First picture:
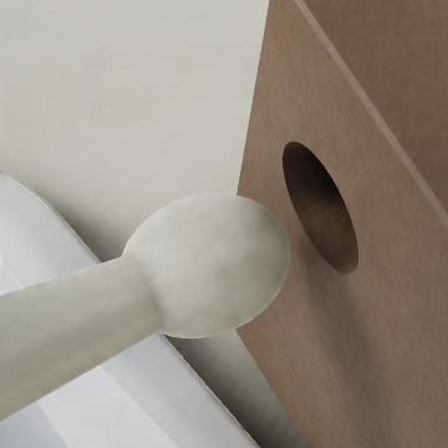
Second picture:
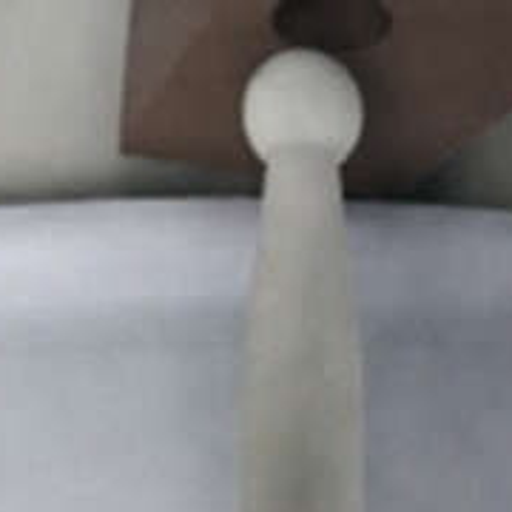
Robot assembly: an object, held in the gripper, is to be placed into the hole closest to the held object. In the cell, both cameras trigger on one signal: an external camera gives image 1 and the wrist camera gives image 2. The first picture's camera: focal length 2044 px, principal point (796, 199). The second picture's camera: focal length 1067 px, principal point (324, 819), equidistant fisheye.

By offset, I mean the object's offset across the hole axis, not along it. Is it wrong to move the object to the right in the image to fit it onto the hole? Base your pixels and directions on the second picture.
No
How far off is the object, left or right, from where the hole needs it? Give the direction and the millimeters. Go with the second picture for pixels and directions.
3.7 mm left
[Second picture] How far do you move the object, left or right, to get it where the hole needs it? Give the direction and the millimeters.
3.7 mm right
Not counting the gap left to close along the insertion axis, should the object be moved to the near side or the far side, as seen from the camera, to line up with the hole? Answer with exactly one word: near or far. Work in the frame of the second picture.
near
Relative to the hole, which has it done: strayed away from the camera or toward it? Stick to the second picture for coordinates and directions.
away
